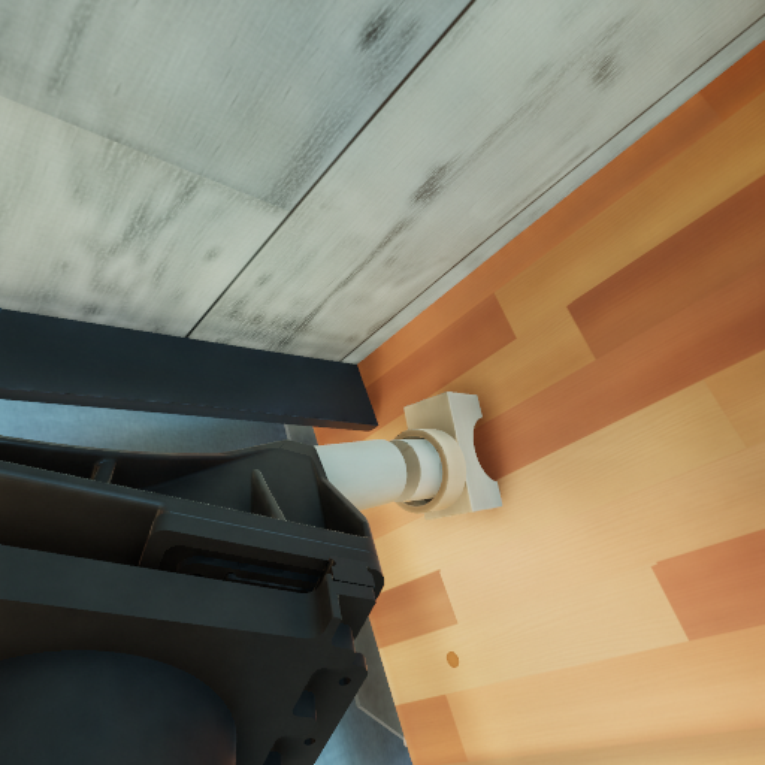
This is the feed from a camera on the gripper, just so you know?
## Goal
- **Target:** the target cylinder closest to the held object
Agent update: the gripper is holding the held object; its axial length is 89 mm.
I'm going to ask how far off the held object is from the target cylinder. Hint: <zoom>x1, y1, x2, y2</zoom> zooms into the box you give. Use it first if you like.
<zoom>300, 390, 450, 540</zoom>
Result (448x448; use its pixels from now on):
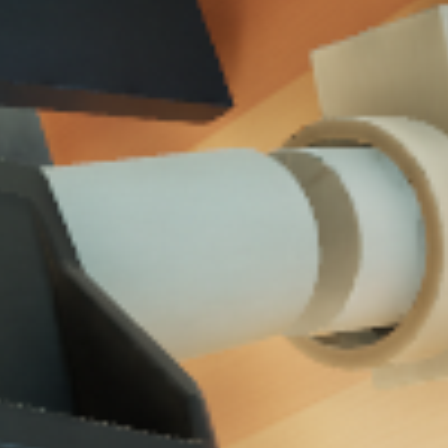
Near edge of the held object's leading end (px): (319,238)
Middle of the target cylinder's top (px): (287,241)
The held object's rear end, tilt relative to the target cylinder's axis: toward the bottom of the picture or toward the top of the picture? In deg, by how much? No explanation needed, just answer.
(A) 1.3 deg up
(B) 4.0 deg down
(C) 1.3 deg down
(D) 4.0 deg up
B
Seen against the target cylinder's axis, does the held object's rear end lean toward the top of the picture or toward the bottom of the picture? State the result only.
Down
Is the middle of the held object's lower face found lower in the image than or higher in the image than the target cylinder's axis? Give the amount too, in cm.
0.0 cm
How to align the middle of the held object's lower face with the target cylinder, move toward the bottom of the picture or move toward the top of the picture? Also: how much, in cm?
0.0 cm
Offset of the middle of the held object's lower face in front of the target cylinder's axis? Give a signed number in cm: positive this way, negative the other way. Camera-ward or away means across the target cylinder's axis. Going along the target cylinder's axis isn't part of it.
-0.1
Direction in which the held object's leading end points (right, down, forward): [0.65, 0.01, 0.76]
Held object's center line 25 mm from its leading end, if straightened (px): (123,252)
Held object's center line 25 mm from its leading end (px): (127,264)
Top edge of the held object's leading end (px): (233,147)
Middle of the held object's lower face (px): (244,243)
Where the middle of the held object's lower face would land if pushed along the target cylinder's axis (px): (285,240)
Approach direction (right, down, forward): [0.67, 0.08, 0.74]
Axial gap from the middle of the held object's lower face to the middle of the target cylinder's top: 0.9 cm
